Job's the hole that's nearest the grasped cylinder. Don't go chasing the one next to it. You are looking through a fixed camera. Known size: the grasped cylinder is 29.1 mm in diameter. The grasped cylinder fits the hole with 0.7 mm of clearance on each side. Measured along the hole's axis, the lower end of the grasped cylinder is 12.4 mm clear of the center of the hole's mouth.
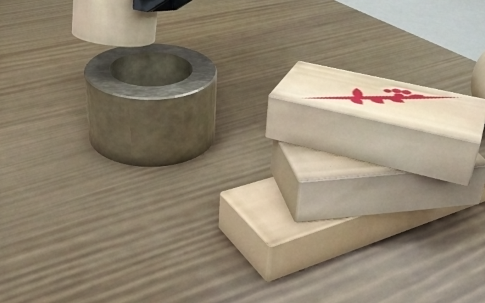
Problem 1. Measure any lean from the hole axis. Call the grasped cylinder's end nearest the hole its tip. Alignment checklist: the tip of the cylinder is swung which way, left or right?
left
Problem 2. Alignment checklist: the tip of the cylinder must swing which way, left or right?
right
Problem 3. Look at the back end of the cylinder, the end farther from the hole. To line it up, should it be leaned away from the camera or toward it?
Toward it
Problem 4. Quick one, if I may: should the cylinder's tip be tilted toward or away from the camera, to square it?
Away
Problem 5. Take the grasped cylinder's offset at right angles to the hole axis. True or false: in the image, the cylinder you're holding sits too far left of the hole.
True
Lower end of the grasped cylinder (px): (113, 36)
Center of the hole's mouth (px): (151, 68)
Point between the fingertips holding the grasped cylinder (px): (117, 2)
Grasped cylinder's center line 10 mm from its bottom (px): (115, 8)
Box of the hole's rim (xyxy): [109, 52, 192, 86]
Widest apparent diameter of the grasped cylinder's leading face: 83 px
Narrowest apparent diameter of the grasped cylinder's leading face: 19 px
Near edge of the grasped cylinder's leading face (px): (113, 46)
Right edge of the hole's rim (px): (192, 67)
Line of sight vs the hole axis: 66°
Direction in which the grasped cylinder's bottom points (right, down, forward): [-0.13, 0.92, 0.37]
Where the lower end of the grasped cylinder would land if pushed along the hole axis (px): (115, 68)
